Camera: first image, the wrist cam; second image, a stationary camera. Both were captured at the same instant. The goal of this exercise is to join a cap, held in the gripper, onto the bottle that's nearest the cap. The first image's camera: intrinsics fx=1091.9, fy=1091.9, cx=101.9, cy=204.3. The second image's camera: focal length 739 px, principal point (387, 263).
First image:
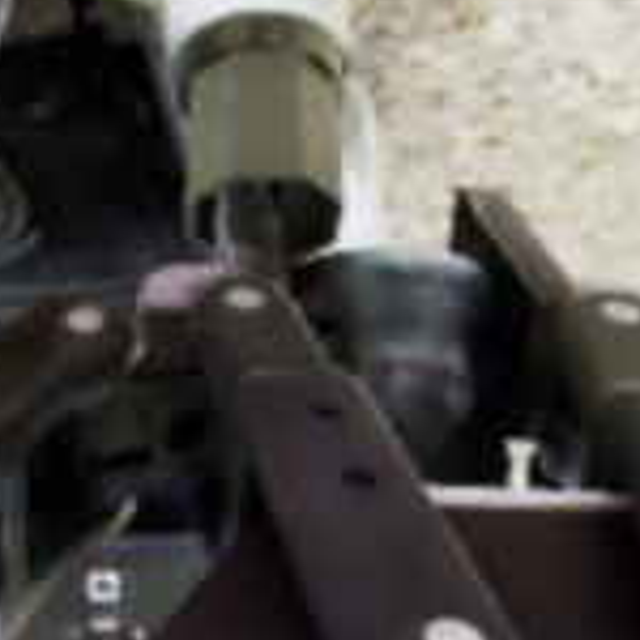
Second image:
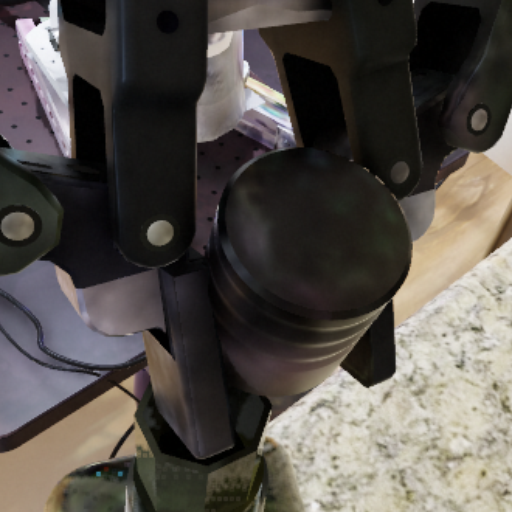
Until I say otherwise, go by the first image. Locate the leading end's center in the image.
(375, 289)
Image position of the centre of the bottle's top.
(262, 222)
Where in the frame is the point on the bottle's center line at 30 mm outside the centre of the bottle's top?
(266, 397)
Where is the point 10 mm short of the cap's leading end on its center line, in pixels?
(379, 357)
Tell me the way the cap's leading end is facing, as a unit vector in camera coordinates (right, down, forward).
[0.04, -0.90, 0.43]
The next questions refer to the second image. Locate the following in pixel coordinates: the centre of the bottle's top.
(204, 410)
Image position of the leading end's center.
(271, 319)
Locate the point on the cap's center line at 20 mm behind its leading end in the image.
(297, 269)
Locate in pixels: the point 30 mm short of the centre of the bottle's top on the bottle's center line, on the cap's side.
(212, 321)
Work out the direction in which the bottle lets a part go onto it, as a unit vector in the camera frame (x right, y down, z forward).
[-0.22, 0.63, 0.75]
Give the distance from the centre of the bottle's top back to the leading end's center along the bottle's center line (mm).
14.8
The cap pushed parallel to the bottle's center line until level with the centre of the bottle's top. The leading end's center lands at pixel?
(263, 360)
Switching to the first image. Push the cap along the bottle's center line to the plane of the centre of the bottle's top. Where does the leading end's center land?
(367, 206)
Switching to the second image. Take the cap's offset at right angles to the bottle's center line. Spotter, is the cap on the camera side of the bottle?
No
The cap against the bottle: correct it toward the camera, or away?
toward the camera
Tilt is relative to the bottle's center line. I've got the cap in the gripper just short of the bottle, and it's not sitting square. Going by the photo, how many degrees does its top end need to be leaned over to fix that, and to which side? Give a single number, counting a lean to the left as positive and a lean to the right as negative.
7°
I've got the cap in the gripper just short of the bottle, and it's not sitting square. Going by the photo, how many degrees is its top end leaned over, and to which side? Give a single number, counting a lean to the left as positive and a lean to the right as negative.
-7°
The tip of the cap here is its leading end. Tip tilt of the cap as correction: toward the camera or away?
As correction, the tip should be tilted 9° toward the camera.
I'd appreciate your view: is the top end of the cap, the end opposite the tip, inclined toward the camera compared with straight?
Yes
